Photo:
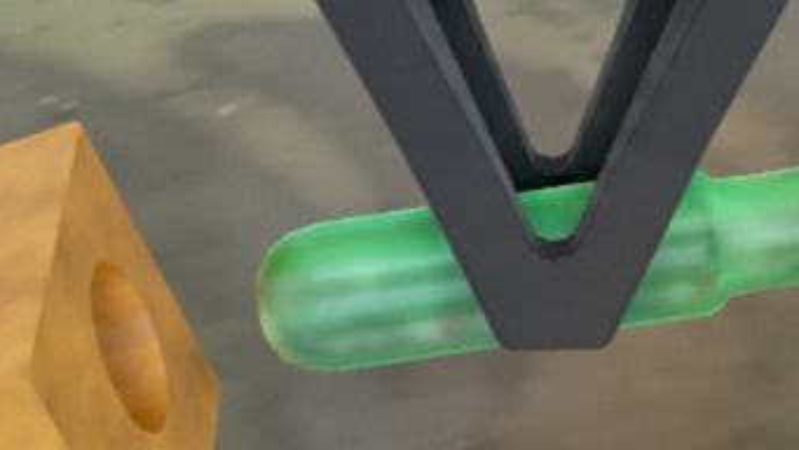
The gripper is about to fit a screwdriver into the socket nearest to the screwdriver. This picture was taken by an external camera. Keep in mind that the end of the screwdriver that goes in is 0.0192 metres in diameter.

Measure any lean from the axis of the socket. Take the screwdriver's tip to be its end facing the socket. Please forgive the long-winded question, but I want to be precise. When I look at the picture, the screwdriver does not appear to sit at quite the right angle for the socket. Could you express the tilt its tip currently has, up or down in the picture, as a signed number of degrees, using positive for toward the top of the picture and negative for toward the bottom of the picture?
+9°

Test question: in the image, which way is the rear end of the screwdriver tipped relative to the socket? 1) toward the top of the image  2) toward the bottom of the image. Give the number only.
2

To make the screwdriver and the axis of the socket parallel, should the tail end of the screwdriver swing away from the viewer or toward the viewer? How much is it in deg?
Toward, 9°

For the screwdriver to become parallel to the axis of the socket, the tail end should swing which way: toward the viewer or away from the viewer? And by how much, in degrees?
Toward, 9°
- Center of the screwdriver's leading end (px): (259, 307)
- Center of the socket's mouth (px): (129, 347)
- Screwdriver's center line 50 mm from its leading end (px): (636, 250)
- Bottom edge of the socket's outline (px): (157, 433)
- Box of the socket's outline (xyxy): [90, 261, 167, 433]
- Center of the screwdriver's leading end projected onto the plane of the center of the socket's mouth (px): (129, 349)
